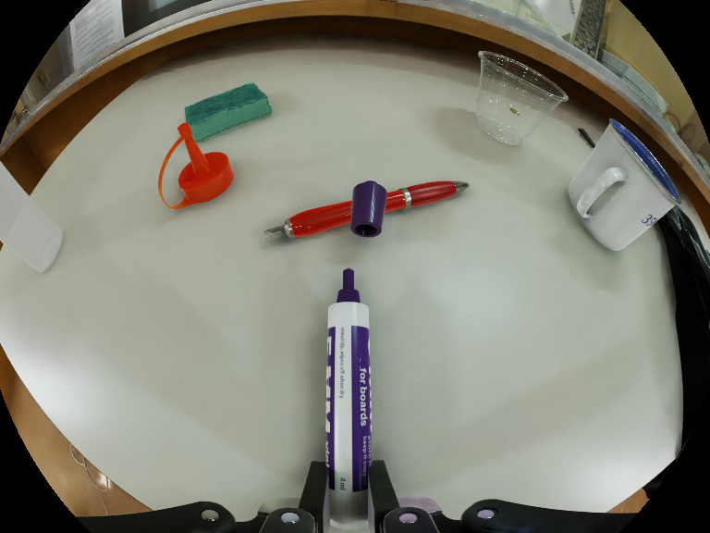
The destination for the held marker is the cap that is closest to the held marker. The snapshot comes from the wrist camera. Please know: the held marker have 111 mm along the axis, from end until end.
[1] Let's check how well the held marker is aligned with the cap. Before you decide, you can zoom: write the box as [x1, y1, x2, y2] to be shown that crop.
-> [280, 180, 440, 340]
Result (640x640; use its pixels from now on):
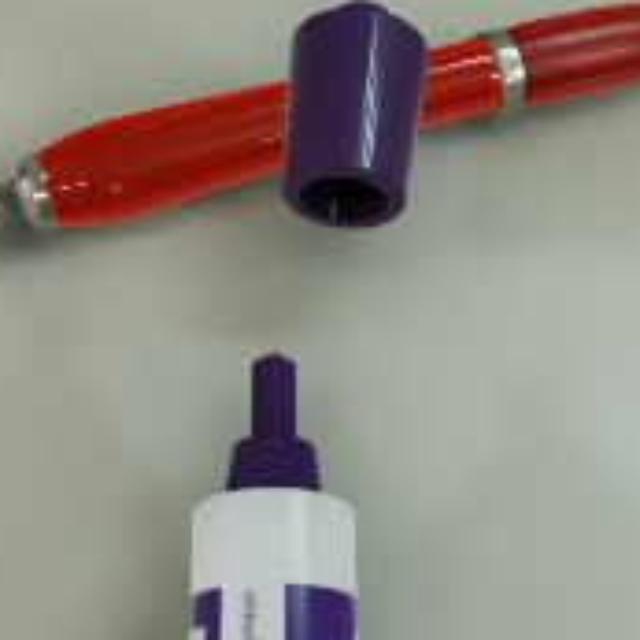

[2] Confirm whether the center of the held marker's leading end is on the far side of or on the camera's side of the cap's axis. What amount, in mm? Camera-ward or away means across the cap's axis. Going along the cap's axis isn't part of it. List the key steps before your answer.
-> Leading end at (274, 350), cap at (343, 200)
Gap along the axis ≈ 22.0 mm
Pushed straight in, it lands at (296, 182)
Its miss has a component of 12.7 px towards the camera
Scale that way ≈ 4.09 px/mm
Offset = 12.7 / 4.09 = 3.1 mm
Final answer: Camera's side, 3.1 mm

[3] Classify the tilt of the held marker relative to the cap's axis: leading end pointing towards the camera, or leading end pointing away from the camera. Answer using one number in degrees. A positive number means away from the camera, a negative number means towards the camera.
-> 6

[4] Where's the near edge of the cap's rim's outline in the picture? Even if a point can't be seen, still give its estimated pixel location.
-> (347, 177)

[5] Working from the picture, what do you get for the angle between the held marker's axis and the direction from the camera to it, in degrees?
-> 63 degrees

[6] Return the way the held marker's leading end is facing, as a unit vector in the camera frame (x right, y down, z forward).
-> [-0.01, -0.89, 0.46]

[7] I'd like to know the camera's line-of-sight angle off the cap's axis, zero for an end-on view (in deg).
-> 60 degrees

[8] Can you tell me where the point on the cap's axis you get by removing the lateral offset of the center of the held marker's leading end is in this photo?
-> (325, 366)
